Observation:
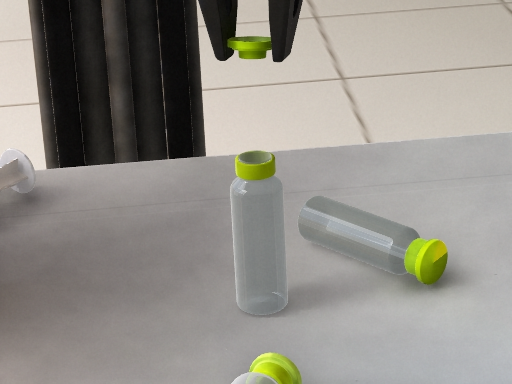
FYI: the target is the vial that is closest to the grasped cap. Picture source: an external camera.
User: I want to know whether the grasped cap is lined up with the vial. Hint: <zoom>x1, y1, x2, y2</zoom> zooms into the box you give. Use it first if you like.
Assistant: <zoom>160, 0, 370, 210</zoom>
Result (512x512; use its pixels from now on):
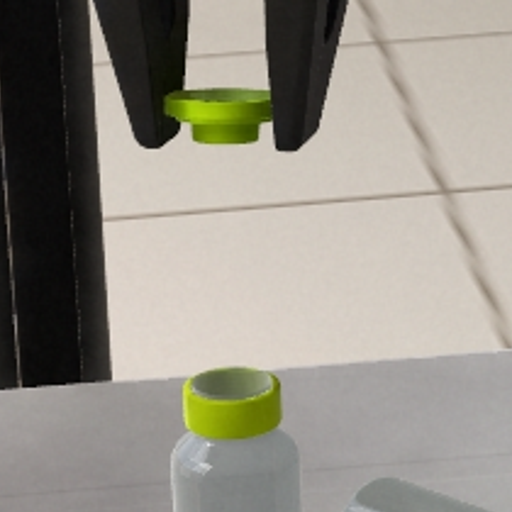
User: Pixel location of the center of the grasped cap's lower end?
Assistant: (225, 140)
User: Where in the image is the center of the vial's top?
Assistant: (231, 383)
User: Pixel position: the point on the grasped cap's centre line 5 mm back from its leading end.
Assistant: (225, 105)
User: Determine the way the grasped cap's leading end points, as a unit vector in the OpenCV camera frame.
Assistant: [0.00, 0.98, 0.21]
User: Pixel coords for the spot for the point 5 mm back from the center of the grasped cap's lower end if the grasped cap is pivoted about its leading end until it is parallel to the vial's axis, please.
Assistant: (224, 106)
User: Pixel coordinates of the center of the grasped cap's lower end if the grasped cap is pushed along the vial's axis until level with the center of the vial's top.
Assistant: (235, 376)
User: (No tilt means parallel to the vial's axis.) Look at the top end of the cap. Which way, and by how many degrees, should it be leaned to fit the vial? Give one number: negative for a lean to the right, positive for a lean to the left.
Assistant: +2°
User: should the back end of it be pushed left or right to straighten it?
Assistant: left
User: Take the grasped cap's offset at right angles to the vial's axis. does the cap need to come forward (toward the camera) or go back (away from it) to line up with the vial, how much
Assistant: forward, 2.7 mm
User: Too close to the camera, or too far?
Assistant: Too far.
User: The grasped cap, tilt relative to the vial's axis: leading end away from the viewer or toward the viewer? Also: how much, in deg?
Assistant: toward, 11 deg
